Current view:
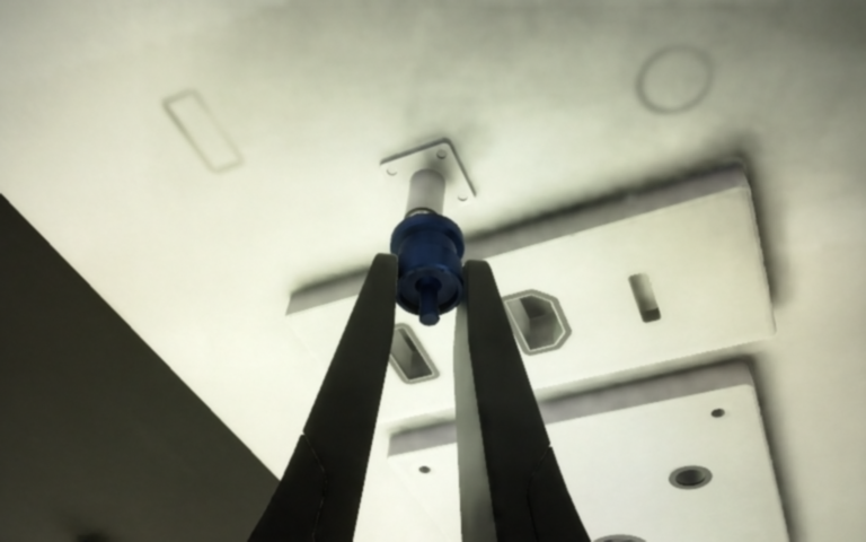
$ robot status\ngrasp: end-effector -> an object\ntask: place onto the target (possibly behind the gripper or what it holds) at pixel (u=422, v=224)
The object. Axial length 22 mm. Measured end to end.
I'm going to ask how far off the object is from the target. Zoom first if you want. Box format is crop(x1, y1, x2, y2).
crop(300, 110, 580, 390)
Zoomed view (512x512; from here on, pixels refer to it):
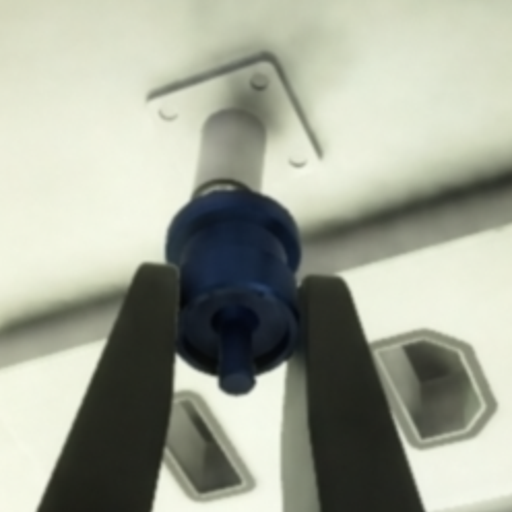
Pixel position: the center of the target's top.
(224, 210)
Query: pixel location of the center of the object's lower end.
(232, 239)
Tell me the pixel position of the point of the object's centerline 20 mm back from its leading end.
(236, 371)
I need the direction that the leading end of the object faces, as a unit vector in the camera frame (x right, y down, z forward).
[-0.02, -0.66, 0.75]
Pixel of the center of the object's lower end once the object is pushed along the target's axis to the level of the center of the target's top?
(241, 170)
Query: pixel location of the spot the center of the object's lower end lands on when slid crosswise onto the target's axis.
(215, 280)
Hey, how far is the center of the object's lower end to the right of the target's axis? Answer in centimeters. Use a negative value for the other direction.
0.13
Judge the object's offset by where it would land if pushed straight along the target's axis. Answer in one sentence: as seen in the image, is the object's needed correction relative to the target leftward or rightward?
Its needed correction is leftward.
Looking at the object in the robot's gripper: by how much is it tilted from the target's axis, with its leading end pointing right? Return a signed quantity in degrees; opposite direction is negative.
-5
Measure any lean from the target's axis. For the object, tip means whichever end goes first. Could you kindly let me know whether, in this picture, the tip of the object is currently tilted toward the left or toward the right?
The tip is tilted toward the left.
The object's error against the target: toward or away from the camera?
Toward
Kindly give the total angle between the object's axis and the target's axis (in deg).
5 deg
